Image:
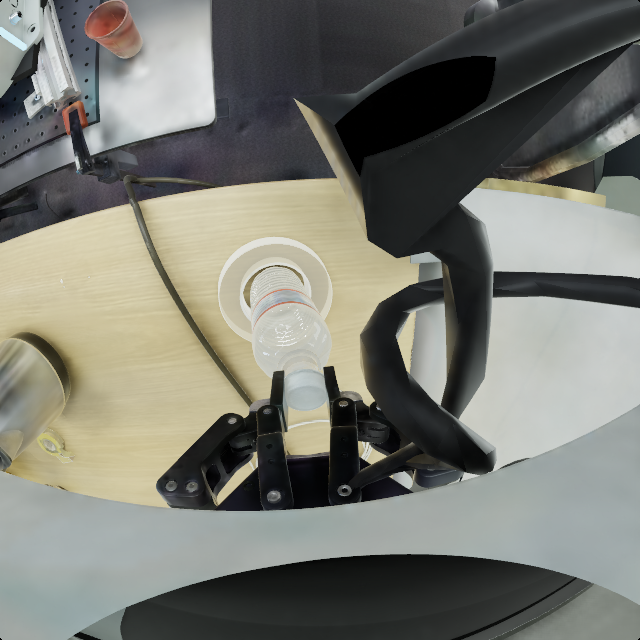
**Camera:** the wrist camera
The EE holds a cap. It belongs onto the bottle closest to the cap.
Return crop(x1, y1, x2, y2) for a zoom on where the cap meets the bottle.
crop(260, 330, 360, 430)
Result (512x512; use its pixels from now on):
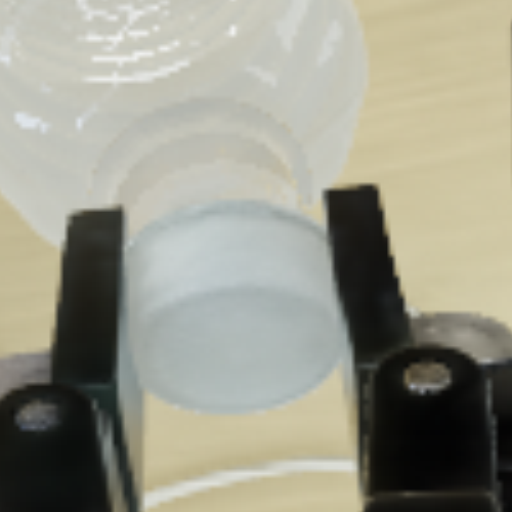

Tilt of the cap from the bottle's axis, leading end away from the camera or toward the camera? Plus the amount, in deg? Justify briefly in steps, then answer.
If it were straight, the cap would be seen about 36° from end-on
It's seen about 50° from end-on
Its rear end leans 50 - 36 = 14° away from the camera, so its leading end points toward the camera
So: toward, 14 degrees

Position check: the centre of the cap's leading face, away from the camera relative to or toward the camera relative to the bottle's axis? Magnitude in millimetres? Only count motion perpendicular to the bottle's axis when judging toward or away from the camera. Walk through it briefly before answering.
Leading end at [229, 277], bottle at [215, 245]
Gap along the axis ≈ 10.5 mm
Pushed straight on, it lands at [214, 231]
Its miss has a component of 14.0 px toward the camera
Scale that way ≈ 6.34 px/mm
Offset = 14.0 / 6.34 = 2.2 mm
So: toward, 2.2 mm

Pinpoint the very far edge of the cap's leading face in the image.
[254, 345]

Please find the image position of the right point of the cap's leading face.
[344, 257]

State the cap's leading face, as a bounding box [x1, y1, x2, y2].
[111, 197, 346, 348]

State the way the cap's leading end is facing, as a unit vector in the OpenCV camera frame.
[-0.10, -0.62, 0.78]

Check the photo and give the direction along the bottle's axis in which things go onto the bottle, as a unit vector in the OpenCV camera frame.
[-0.22, -0.39, 0.89]
